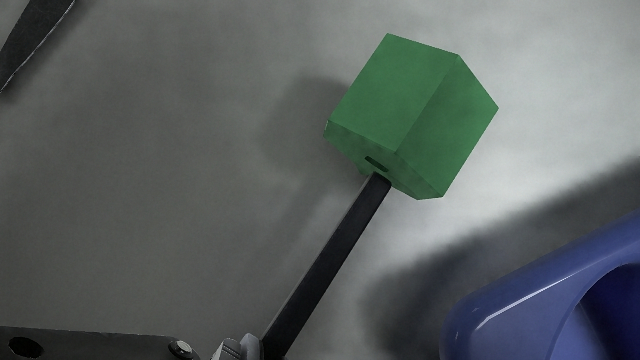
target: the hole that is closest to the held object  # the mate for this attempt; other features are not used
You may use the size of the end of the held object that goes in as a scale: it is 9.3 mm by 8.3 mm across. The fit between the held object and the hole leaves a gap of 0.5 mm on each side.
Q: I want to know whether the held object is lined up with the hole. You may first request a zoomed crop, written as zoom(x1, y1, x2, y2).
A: zoom(300, 120, 420, 240)
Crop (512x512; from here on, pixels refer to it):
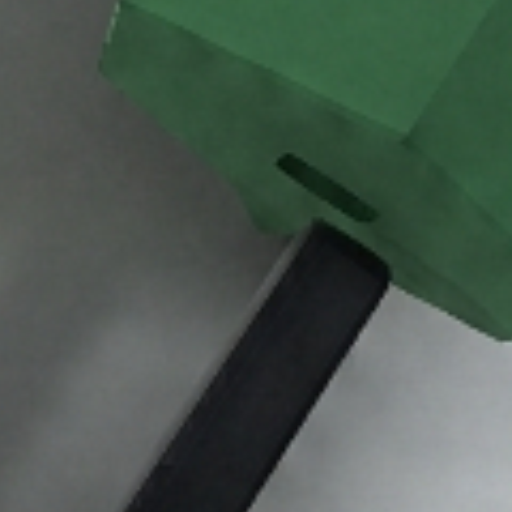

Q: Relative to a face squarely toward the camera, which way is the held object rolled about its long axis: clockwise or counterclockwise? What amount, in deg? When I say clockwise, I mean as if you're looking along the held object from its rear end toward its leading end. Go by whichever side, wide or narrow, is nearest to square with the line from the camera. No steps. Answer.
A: clockwise, 13°

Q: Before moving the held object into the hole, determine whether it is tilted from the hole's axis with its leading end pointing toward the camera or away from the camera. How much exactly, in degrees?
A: toward, 2°
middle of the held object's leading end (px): (355, 240)
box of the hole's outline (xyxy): [276, 154, 380, 223]
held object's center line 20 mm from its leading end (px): (234, 424)
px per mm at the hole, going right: 11.1
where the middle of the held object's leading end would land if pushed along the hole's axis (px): (368, 220)
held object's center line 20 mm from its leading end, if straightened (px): (234, 424)
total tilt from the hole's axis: 2°
